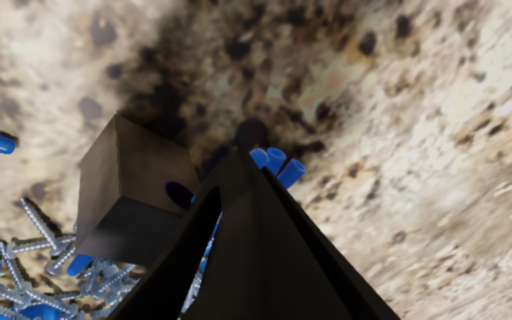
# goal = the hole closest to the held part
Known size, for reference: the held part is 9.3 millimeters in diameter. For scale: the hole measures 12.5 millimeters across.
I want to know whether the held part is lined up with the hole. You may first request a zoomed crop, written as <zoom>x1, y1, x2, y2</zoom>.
<zoom>120, 130, 270, 280</zoom>
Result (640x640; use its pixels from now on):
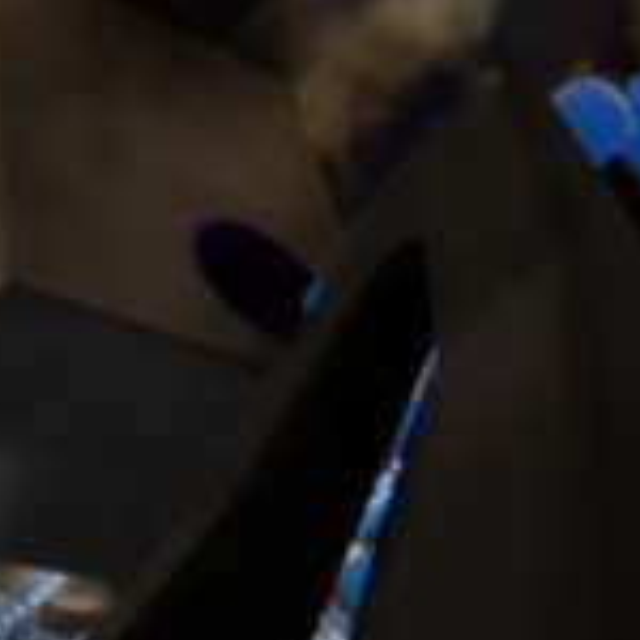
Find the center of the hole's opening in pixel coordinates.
(263, 279)
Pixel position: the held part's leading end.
(350, 334)
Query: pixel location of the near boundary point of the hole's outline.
(233, 309)
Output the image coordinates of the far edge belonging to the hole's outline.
(290, 253)
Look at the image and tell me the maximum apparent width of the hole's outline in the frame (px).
161
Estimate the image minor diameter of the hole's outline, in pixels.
79
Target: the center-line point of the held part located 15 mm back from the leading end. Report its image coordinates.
(487, 213)
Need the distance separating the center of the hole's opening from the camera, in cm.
11.1 cm
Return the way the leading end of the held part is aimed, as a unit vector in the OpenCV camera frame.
[-0.71, 0.63, 0.30]
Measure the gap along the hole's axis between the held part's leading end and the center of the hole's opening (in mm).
3.0
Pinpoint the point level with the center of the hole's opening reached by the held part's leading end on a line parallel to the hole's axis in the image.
(326, 360)
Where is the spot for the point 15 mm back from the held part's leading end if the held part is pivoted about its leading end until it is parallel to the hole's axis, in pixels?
(476, 198)
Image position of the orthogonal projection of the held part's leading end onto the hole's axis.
(286, 253)
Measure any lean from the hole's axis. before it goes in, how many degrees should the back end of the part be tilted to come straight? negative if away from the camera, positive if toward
-2.5°
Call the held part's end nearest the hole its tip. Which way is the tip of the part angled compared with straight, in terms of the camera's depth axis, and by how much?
Away from the camera, 2.5°
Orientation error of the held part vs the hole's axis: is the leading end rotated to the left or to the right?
left
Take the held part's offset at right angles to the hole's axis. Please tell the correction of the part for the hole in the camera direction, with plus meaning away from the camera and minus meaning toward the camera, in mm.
+3.0 mm
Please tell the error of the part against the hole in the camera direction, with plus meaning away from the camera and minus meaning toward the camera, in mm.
-3.0 mm
